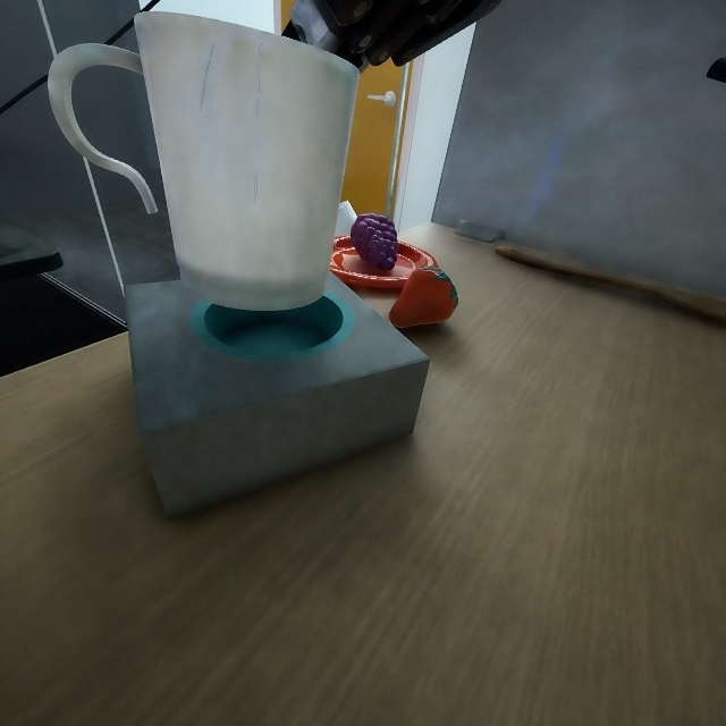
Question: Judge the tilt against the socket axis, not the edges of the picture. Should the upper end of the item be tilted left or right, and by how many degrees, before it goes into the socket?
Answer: Left, 4 degrees
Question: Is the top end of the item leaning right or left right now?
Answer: Right
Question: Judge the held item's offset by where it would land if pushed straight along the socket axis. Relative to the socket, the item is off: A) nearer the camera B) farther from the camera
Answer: A
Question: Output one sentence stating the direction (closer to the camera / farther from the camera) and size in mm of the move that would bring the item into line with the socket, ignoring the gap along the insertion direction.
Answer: Move it 3.4 mm farther from the camera.
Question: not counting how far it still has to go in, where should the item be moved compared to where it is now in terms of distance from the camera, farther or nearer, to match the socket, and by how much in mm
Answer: farther, 3.4 mm
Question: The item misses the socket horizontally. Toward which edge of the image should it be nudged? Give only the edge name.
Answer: right
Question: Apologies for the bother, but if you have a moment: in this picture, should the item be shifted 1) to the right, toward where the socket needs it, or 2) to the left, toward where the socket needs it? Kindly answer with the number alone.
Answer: 1
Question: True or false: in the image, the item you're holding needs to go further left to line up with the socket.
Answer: False
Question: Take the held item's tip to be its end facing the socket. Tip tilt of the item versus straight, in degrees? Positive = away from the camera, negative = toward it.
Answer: -3°
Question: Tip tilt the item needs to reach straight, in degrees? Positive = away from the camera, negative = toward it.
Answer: +3°
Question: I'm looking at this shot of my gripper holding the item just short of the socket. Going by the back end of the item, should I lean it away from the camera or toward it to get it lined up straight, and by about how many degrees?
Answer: Toward the camera, 3°
